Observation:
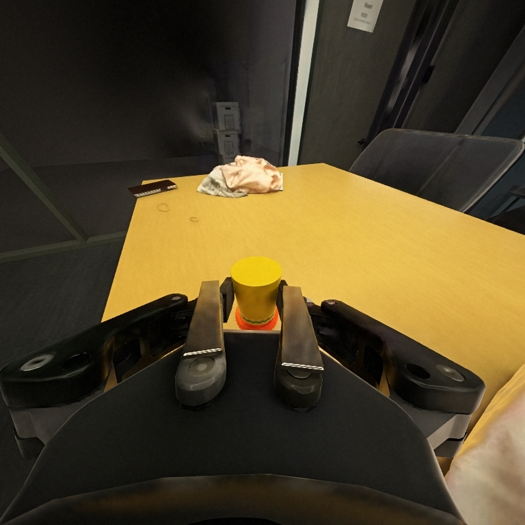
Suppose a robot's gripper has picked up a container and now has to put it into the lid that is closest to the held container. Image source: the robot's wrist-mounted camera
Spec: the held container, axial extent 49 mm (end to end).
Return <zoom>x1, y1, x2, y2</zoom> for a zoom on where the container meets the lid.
<zoom>190, 260, 320, 390</zoom>
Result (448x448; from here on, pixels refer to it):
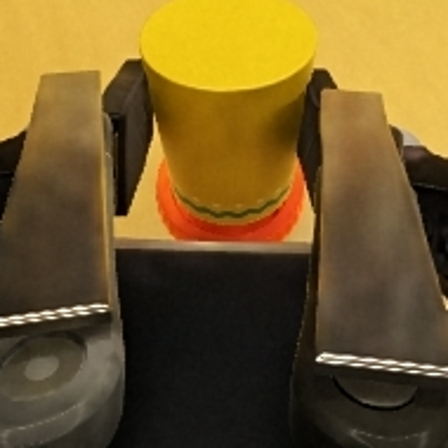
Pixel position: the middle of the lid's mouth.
[230, 176]
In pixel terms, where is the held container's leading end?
[232, 173]
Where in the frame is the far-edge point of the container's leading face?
[231, 129]
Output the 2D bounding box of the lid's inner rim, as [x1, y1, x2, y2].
[171, 126, 290, 234]
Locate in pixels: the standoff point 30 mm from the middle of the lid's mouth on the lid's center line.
[229, 122]
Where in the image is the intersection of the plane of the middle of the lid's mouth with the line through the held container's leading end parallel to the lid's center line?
[232, 214]
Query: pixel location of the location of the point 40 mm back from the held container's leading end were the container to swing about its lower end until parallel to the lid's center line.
[231, 84]
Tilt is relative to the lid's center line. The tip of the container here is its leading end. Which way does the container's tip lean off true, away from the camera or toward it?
Toward
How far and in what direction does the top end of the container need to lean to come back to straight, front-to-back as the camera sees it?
11° toward the camera
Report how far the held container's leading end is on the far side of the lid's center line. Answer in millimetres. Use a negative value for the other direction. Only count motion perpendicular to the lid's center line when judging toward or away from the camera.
-13.2
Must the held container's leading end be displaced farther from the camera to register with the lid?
Yes
